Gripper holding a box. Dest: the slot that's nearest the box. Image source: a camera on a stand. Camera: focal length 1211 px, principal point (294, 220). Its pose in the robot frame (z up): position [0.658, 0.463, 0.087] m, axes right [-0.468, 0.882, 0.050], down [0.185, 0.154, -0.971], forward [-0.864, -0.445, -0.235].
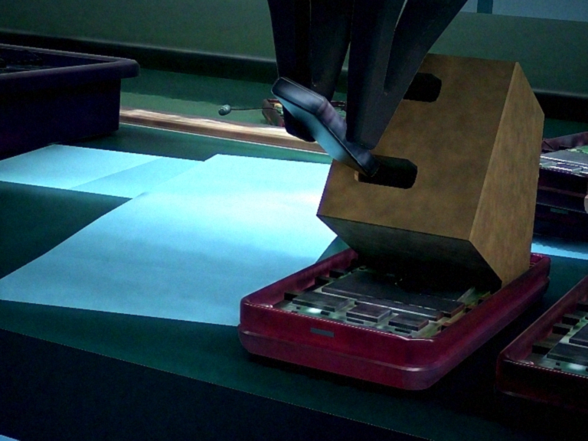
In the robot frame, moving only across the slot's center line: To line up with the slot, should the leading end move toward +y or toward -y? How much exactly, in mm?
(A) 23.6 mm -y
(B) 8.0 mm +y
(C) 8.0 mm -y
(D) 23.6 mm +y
B
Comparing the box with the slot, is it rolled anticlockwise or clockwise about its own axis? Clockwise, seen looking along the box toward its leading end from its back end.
Clockwise
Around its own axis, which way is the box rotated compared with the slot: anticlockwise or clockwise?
Clockwise
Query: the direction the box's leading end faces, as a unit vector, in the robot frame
[-0.87, -0.02, -0.50]
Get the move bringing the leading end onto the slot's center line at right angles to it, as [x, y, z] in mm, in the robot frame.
[0.2, 8.0, -0.3]
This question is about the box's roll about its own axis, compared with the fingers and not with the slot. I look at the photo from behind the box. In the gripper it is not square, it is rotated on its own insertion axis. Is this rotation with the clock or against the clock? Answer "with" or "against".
with
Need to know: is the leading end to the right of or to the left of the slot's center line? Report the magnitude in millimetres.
7.5 mm left
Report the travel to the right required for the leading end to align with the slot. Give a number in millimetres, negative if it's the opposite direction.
7.5
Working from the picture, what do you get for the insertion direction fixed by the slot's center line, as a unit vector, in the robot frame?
[-0.86, 0.00, -0.50]
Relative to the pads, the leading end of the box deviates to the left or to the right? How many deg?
0°
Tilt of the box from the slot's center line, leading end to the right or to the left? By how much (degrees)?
1° left
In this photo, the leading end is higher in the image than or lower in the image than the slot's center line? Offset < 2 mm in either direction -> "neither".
Higher
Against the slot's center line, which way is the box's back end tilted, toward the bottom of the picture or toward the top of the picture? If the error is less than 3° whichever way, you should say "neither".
neither
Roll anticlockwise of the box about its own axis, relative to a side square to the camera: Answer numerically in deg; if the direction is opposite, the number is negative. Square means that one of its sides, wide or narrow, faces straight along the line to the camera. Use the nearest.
18
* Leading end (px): (355, 160)
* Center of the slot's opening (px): (386, 171)
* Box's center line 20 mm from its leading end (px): (331, 133)
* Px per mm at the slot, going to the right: 3.4
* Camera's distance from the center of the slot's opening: 34.3 cm
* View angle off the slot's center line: 29°
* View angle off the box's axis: 29°
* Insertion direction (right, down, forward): [0.38, 0.33, 0.86]
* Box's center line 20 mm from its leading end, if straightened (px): (330, 132)
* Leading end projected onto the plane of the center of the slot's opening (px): (360, 165)
